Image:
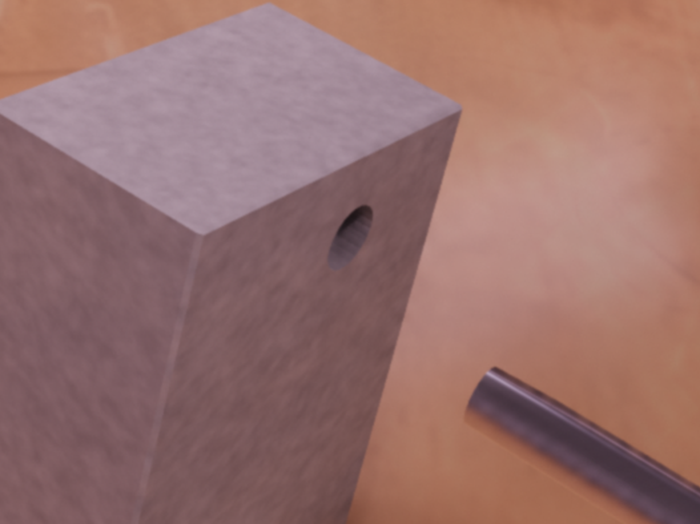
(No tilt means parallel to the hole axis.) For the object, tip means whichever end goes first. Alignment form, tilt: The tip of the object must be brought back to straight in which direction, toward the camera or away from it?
The tip must be brought back 5° away from the camera.
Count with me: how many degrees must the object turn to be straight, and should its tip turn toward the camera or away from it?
5 degrees, away from the camera.
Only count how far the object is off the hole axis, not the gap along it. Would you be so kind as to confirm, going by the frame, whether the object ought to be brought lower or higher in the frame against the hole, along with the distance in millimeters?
Higher, 8 mm
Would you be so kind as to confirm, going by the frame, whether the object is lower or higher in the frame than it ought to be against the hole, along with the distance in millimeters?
Lower, 8 mm
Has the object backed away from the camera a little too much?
No
